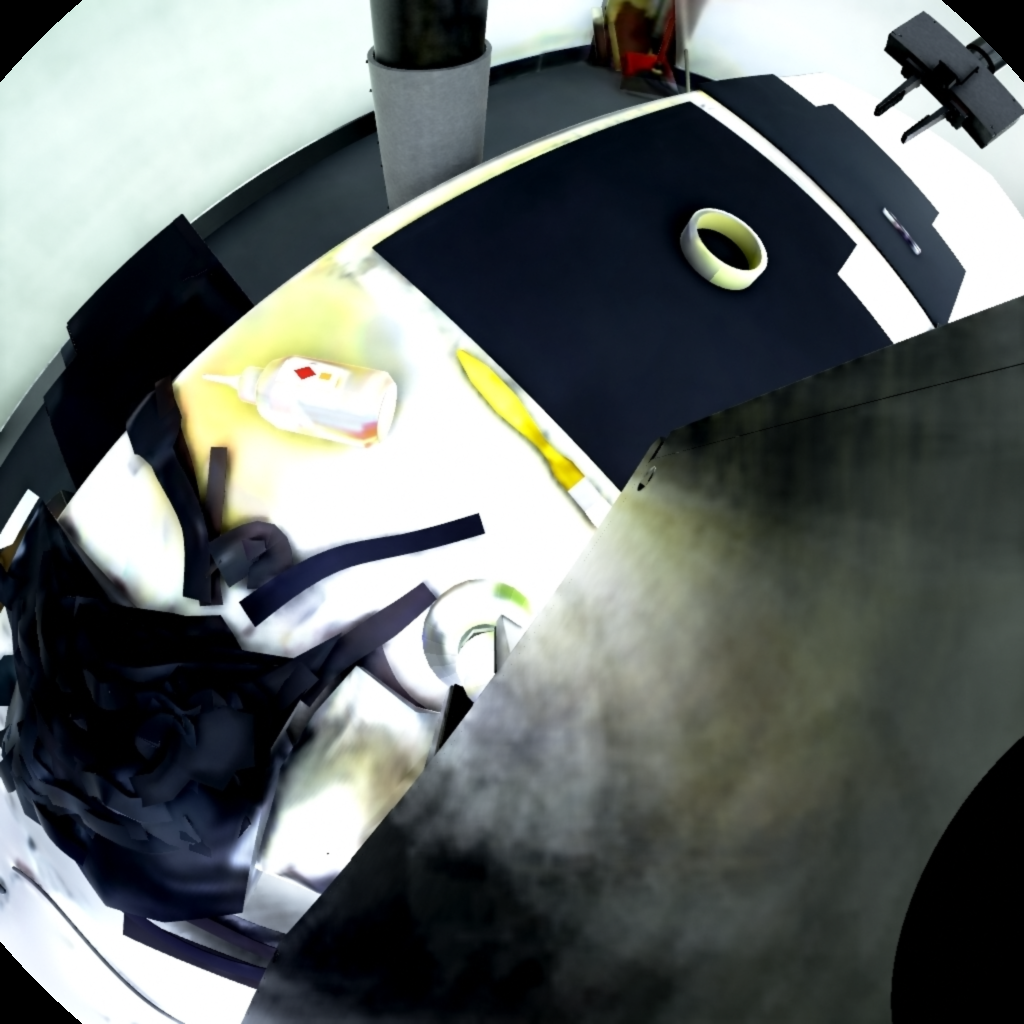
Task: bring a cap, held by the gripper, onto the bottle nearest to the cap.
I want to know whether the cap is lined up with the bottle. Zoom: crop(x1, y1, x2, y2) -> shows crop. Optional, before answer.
crop(440, 610, 540, 710)
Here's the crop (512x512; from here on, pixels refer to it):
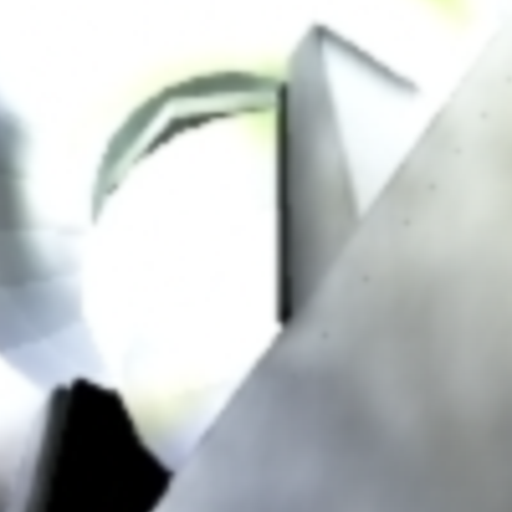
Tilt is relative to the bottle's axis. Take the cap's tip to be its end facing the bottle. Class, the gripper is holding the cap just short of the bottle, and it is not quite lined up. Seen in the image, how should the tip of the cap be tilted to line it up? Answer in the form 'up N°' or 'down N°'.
down 20°
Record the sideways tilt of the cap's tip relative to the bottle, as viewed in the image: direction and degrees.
Left, 11°
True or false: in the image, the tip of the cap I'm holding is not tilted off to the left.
False
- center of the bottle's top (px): [238, 234]
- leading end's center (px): [249, 251]
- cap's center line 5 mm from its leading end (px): [264, 282]
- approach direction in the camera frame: [-0.10, 0.14, 0.98]
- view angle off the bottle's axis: 10°
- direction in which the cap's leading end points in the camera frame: [-0.29, -0.22, 0.93]
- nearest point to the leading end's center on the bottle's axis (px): [245, 255]
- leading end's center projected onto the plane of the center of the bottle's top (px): [242, 229]
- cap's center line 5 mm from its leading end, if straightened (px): [252, 262]
